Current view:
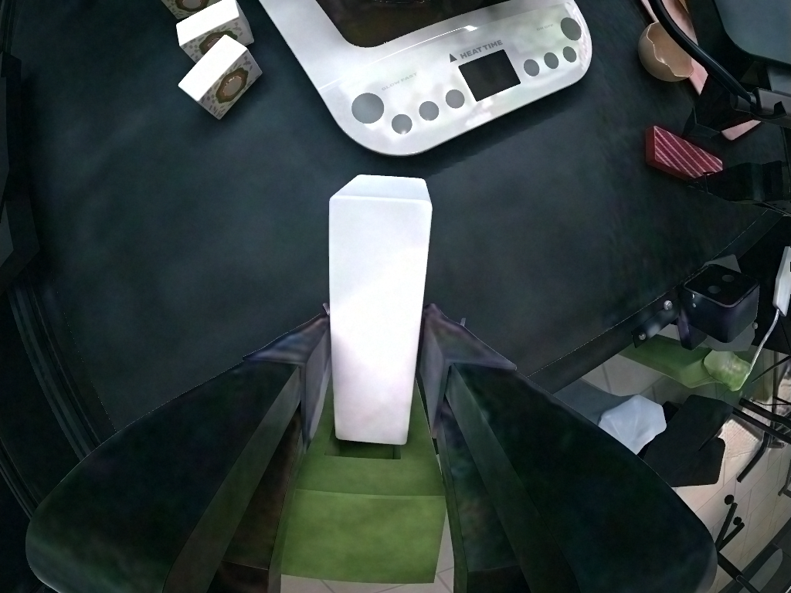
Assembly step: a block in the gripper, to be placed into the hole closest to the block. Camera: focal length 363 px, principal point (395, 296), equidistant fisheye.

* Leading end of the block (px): (376, 401)
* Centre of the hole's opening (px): (365, 428)
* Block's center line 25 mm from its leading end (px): (378, 337)
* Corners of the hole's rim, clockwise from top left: (339, 404), (396, 407), (401, 459), (324, 455)
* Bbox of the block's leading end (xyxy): [335, 366, 408, 446]
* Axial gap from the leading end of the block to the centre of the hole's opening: 8.4 mm
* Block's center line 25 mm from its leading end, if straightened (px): (379, 327)
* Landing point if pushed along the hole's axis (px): (375, 424)

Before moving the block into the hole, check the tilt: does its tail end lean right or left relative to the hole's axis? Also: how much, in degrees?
0°

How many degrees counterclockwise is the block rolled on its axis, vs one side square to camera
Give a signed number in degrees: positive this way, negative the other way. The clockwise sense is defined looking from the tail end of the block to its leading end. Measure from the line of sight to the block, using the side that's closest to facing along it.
-3

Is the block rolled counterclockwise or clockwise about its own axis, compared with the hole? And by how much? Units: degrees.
Clockwise, 3°

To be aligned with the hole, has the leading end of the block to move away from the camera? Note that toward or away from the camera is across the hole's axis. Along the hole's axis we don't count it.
No

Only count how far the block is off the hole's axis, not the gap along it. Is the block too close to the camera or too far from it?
Too far

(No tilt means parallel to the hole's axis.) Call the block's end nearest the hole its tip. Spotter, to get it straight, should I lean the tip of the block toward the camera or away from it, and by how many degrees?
Toward the camera, 20°

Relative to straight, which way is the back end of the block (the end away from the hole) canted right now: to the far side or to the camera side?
Camera side

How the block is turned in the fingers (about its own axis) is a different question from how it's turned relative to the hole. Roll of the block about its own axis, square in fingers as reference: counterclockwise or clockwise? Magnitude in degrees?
Clockwise, 4°
